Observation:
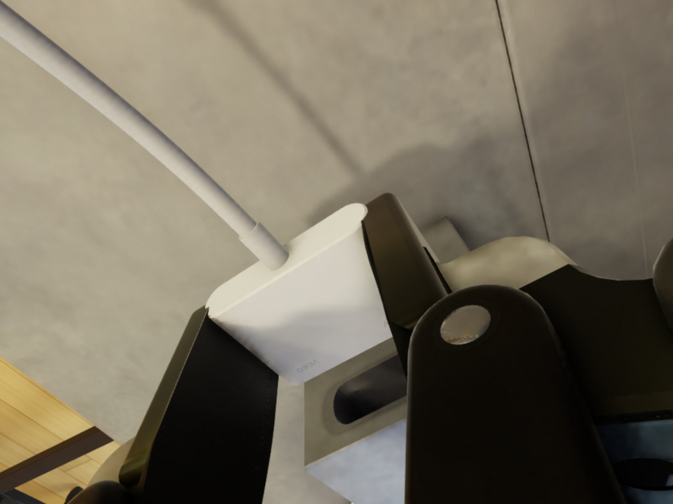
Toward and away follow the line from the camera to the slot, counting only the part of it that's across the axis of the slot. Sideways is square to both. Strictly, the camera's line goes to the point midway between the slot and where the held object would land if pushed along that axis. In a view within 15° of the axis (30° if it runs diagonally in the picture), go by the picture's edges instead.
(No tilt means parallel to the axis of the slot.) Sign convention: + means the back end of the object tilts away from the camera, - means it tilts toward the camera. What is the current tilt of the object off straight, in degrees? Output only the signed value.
-5

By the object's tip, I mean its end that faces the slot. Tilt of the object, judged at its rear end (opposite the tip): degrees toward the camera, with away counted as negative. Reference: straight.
5°

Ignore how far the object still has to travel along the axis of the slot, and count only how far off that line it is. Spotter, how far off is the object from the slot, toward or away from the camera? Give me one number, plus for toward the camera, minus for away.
+9.4 mm
